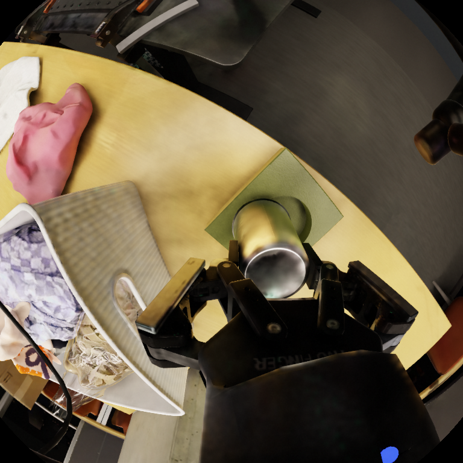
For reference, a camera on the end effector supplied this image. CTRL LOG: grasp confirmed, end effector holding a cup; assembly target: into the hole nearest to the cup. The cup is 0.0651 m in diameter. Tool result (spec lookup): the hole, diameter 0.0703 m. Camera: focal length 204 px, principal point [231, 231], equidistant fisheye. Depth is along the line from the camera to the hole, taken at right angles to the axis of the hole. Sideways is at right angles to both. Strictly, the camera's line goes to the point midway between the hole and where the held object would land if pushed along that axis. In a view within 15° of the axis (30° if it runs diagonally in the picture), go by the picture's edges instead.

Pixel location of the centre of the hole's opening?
[283, 225]
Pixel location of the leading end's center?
[262, 227]
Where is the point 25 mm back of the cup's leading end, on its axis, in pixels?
[264, 236]
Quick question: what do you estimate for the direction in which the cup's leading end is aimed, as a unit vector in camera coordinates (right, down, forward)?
[0.03, -0.38, 0.92]
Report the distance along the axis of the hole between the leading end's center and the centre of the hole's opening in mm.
Can't tell exactly at this size: probably 5 to 30 mm. A closer look would help.
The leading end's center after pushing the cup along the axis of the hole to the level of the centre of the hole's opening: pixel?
[260, 223]
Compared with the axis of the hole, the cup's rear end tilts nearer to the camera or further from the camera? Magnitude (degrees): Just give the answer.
further, 1°
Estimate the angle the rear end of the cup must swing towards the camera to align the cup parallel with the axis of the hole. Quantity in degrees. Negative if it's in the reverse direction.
+1
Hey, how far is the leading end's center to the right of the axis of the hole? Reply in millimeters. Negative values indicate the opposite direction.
-22.8
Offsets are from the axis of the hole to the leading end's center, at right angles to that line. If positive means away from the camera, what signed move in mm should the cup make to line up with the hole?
+14.4 mm
